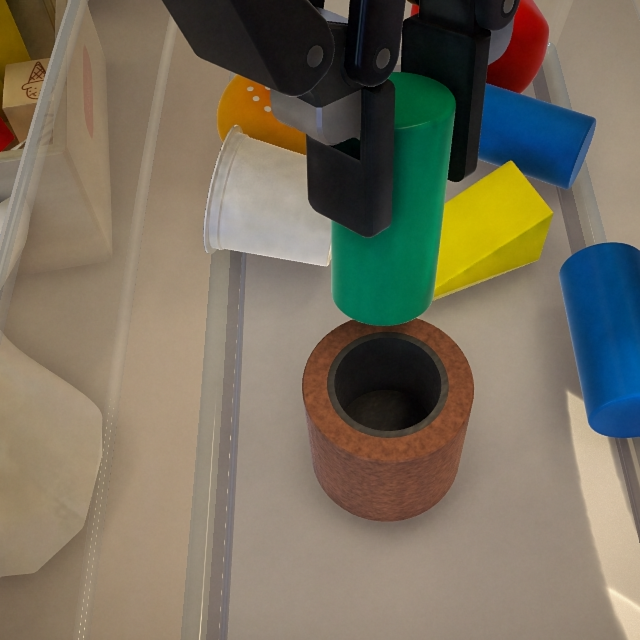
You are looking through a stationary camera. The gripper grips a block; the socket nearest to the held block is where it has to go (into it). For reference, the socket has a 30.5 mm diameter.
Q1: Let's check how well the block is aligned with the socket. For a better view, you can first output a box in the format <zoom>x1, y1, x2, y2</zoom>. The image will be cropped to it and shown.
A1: <zoom>240, 210, 540, 510</zoom>
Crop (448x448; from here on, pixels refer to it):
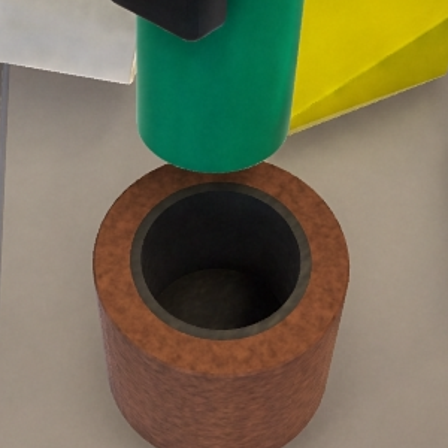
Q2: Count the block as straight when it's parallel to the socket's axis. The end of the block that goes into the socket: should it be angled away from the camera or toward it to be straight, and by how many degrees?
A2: Away from the camera, 14.0°
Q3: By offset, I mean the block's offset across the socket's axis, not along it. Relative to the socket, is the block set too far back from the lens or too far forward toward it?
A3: Too far back from the lens, 19 mm.
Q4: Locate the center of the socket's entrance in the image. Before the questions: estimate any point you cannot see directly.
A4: [220, 257]
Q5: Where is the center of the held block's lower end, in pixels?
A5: [212, 125]
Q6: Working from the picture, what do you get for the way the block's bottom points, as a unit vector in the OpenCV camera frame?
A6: [0.02, 0.75, 0.66]
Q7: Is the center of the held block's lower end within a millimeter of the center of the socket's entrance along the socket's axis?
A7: no
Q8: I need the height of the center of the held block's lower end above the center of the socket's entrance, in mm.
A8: 17 mm
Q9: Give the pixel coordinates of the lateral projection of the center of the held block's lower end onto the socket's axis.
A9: [221, 211]
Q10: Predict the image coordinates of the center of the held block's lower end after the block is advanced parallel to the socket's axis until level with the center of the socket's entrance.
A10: [211, 174]
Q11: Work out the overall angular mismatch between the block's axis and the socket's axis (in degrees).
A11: 14.1°
